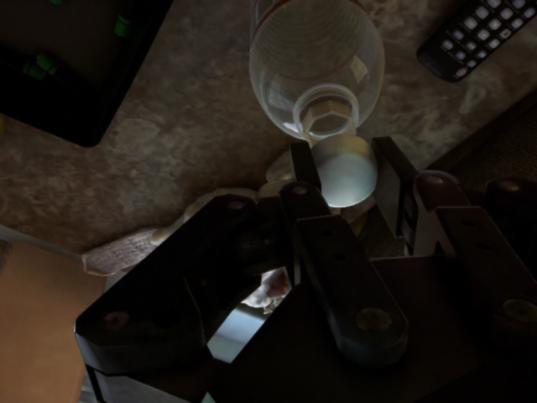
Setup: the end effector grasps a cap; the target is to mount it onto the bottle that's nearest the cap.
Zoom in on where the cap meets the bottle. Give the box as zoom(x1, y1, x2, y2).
zoom(270, 100, 410, 240)
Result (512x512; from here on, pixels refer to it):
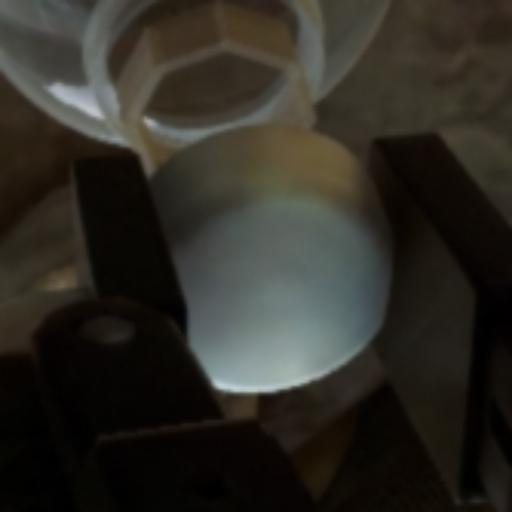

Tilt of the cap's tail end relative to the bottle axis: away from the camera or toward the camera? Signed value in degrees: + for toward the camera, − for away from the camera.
7

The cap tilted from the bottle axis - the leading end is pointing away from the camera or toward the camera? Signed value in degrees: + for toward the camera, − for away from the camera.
-7

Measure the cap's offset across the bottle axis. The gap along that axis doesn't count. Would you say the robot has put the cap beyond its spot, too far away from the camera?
Yes

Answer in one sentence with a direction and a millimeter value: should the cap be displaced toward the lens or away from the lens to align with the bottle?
It should be displaced 1.6 mm toward the lens.

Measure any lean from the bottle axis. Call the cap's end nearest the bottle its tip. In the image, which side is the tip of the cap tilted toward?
Left

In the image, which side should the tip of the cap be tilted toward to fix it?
Right

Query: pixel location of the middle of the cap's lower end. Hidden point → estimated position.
[251, 236]

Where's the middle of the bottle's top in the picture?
[219, 122]

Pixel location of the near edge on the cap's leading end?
[227, 127]

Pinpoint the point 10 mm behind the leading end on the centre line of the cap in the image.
[269, 291]

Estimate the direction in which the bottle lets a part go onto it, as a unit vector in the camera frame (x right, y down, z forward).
[-0.03, -0.71, 0.70]

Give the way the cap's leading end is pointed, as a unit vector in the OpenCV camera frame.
[-0.05, -0.61, 0.79]

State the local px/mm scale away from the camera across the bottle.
7.2

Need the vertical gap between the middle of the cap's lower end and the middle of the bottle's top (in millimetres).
17.6 mm

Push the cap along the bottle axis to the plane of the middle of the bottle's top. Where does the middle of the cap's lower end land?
[228, 132]
